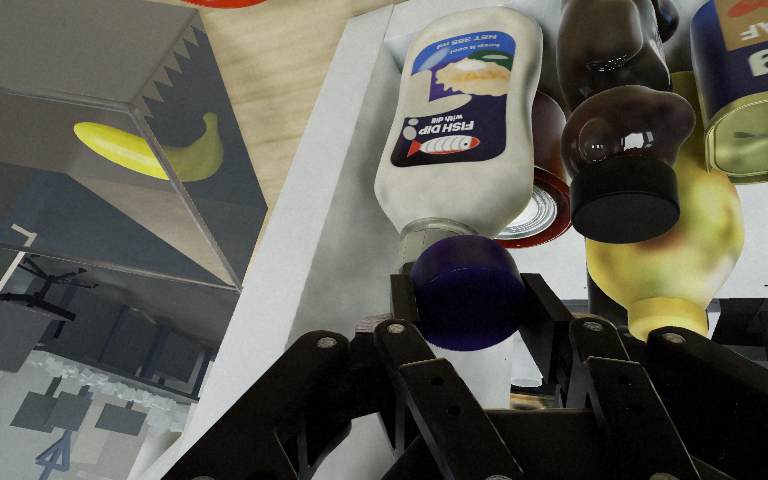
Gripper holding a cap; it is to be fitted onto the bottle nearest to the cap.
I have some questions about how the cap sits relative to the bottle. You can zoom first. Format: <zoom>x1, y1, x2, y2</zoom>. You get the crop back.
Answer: <zoom>280, 90, 610, 420</zoom>
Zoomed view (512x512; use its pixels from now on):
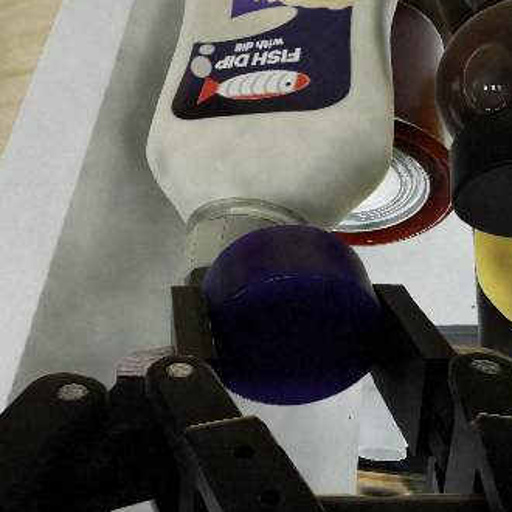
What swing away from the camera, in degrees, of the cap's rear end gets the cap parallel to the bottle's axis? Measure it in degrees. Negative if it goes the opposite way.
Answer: 24
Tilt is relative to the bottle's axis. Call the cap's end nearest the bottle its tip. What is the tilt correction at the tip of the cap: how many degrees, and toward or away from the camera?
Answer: 24° toward the camera
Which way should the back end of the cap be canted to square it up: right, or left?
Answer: It should be canted left.
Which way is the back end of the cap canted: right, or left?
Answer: It's canted right.
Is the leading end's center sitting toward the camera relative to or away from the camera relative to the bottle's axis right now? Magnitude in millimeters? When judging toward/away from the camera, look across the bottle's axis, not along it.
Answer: Toward, 26.7 mm
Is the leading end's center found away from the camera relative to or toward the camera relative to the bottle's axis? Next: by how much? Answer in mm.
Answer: Toward, 26.7 mm
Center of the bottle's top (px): [241, 292]
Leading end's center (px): [281, 293]
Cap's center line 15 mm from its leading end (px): [292, 337]
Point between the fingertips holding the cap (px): [283, 320]
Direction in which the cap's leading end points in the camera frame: [-0.02, -0.58, 0.81]
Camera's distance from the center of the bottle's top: 20.3 cm
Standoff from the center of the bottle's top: 11.5 mm
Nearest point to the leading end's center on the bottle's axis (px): [235, 330]
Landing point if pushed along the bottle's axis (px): [287, 252]
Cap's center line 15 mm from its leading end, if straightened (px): [274, 352]
